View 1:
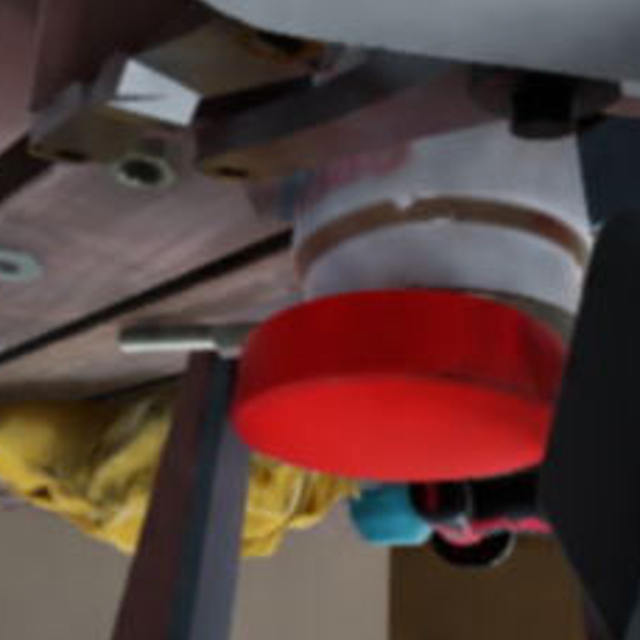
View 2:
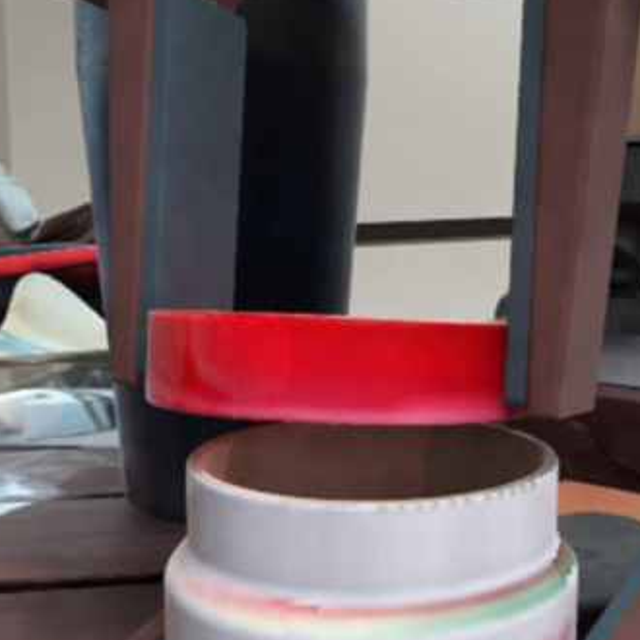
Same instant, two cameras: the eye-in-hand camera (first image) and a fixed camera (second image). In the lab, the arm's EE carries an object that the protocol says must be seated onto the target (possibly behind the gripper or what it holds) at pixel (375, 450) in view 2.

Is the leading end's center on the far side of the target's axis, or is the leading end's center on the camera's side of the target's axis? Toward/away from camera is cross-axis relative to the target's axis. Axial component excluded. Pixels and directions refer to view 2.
Far side

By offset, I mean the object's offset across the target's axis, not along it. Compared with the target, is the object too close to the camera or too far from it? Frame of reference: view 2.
Too far

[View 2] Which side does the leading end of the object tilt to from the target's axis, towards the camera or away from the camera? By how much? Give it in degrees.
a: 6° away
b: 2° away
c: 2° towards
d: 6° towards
d

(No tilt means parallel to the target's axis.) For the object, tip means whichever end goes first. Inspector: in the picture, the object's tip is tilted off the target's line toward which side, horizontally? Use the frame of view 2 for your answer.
Left

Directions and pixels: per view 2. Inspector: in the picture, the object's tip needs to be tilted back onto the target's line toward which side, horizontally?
Right

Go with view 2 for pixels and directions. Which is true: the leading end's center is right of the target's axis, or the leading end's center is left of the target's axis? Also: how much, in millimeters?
4.2 mm left

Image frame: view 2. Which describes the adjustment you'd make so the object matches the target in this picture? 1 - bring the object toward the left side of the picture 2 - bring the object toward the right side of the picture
2
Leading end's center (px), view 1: (403, 368)
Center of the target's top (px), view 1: (442, 346)
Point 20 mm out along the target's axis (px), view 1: (447, 457)
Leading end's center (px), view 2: (346, 402)
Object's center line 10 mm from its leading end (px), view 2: (349, 334)
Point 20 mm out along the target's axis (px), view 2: (376, 308)
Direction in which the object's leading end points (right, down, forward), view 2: [-0.04, 1.00, 0.01]
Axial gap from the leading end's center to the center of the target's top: 5.5 mm
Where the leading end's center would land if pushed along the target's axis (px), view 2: (346, 439)
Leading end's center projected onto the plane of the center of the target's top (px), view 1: (402, 338)
